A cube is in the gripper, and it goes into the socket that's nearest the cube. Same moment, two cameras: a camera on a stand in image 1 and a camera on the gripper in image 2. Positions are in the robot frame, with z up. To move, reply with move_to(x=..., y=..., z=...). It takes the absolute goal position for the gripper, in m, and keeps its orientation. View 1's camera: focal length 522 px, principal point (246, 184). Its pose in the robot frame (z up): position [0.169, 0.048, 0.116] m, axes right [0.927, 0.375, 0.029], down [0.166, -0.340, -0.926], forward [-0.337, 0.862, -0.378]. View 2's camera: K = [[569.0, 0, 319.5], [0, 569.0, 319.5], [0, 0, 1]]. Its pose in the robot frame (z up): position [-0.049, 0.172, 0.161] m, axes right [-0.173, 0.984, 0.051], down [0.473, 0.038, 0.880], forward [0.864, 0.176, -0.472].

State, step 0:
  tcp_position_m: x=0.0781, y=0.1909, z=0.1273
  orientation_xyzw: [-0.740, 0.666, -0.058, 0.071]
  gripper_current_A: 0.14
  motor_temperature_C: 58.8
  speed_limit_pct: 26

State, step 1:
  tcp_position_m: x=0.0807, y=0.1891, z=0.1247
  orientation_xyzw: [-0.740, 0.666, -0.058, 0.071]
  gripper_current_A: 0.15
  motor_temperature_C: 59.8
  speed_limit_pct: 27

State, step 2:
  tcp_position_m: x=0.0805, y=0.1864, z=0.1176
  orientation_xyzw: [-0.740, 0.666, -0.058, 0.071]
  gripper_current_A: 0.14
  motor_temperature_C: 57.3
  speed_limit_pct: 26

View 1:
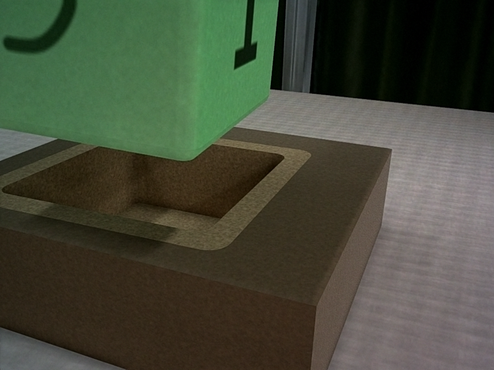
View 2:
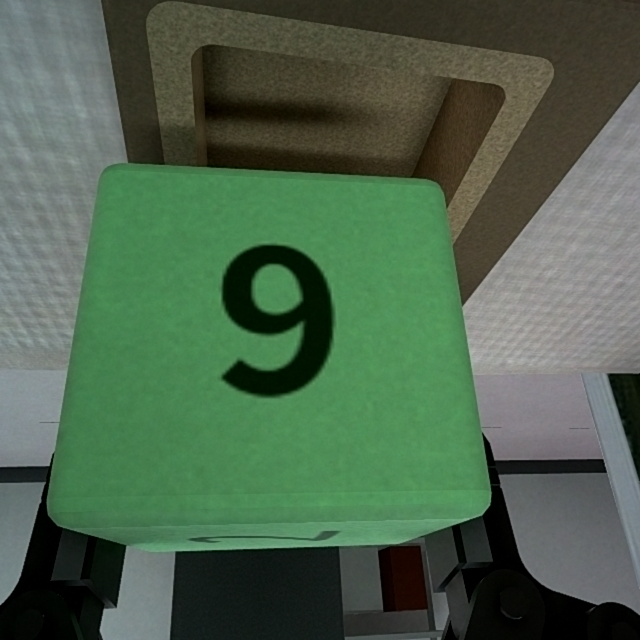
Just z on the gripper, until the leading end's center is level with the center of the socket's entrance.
move_to(x=0.0805, y=0.1864, z=0.0912)
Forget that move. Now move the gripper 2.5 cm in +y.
move_to(x=0.0805, y=0.2114, z=0.1176)
